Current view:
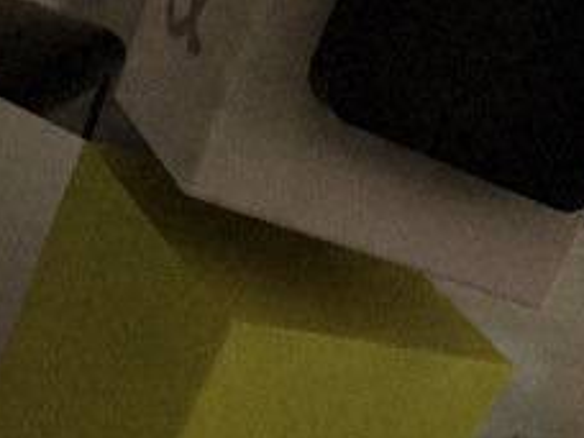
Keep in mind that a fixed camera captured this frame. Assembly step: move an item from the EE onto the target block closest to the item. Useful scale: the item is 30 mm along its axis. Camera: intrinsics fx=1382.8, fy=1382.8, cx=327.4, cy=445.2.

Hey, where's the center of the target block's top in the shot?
(299, 251)
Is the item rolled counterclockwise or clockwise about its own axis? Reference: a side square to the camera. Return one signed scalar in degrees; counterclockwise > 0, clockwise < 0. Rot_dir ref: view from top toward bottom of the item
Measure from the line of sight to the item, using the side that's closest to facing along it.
21.1
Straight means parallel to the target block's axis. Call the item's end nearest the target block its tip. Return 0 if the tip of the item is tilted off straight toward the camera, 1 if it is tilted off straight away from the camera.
0
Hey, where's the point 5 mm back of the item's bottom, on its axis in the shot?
(339, 142)
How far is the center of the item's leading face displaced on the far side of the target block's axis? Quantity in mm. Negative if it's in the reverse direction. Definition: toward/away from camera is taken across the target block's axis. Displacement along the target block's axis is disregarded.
0
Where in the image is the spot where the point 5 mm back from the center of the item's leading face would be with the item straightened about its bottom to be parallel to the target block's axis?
(342, 145)
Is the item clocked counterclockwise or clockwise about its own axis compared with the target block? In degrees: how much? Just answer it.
clockwise, 16.6°
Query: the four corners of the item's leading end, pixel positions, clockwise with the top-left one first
(111, 98), (412, 204), (546, 315), (179, 195)
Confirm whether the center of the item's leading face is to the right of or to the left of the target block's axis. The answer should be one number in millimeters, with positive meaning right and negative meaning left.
-1
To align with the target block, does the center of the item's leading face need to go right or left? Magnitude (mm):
right, 1 mm
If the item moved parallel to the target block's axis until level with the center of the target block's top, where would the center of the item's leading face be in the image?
(293, 247)
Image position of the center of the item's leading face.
(316, 200)
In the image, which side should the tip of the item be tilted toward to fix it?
Left
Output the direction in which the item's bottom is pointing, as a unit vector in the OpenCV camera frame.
[-0.37, 0.87, 0.31]
